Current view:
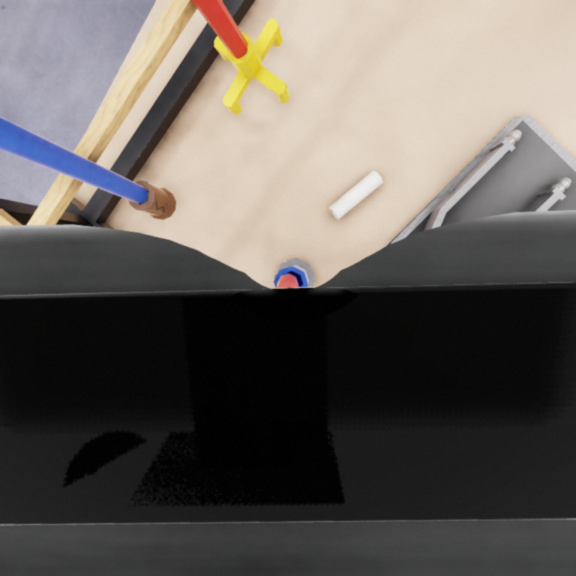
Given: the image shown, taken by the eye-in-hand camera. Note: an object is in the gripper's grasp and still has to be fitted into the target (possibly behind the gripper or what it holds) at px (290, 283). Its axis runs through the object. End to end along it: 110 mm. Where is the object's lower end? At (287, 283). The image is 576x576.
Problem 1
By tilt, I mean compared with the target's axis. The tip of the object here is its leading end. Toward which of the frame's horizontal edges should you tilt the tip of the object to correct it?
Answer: Toward the bottom edge
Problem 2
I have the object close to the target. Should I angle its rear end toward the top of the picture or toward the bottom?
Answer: Top
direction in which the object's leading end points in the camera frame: [0.00, -0.30, 0.95]
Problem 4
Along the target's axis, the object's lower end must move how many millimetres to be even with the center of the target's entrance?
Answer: Can't tell exactly when looking along the axis: about 0 to 17 mm. A side view would help.
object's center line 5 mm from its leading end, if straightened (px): (287, 283)
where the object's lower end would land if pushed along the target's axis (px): (288, 283)
